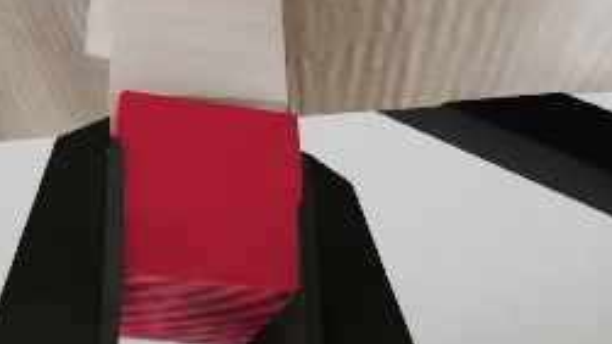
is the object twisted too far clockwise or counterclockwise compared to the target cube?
clockwise
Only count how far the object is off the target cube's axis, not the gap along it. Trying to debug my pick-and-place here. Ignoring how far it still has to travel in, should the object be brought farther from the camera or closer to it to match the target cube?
Farther
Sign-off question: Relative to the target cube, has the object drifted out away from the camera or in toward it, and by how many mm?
In toward the camera, 6 mm
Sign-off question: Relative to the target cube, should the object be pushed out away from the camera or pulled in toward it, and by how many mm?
Out away from the camera, 6 mm
